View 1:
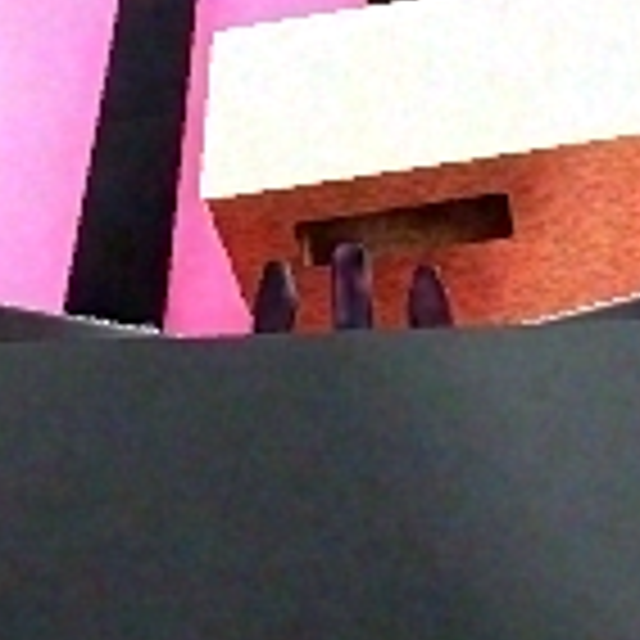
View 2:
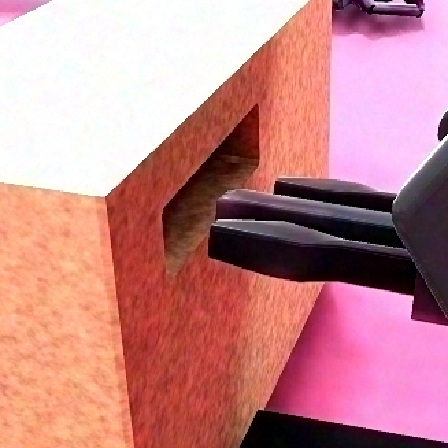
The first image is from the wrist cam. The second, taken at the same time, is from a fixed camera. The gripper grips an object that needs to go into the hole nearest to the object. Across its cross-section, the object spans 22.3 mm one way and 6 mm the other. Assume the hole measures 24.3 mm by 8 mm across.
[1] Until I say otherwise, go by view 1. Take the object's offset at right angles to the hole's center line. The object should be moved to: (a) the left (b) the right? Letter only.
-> b

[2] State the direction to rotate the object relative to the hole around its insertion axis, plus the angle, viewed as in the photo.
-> counterclockwise, 15°

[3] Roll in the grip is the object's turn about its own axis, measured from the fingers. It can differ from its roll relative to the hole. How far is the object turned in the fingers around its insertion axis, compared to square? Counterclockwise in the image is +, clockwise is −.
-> -6°
